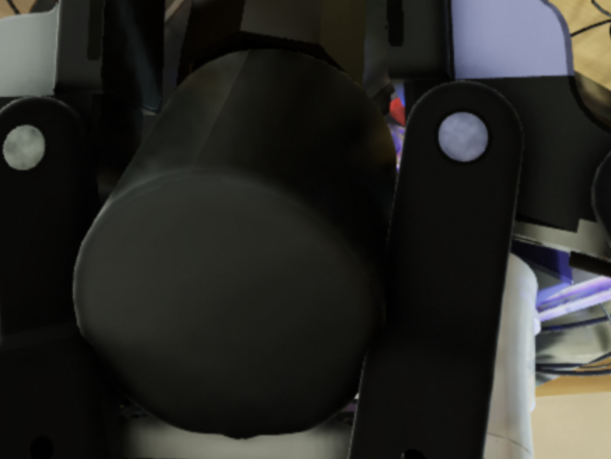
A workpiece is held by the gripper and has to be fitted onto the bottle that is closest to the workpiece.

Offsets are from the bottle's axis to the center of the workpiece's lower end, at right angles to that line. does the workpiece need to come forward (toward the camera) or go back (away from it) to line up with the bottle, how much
forward, 2.1 mm
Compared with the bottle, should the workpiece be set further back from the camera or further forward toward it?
Further forward
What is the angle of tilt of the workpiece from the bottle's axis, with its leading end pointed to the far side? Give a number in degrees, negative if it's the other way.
23.4
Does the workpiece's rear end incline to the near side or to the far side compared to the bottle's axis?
near side
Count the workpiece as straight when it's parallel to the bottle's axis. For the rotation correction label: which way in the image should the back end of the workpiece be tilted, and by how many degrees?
Right, 6.1°
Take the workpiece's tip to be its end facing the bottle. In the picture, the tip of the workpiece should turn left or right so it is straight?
left
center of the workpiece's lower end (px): x=275, y=156
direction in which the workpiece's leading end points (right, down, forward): [0.16, -0.32, 0.93]
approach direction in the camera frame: [0.10, -0.68, 0.73]
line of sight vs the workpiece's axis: 30.1°
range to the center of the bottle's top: 13.0 cm
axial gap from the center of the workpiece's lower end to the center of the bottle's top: 7.6 mm
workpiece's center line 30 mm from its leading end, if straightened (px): x=248, y=386
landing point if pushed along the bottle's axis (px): x=281, y=110
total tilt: 24.1°
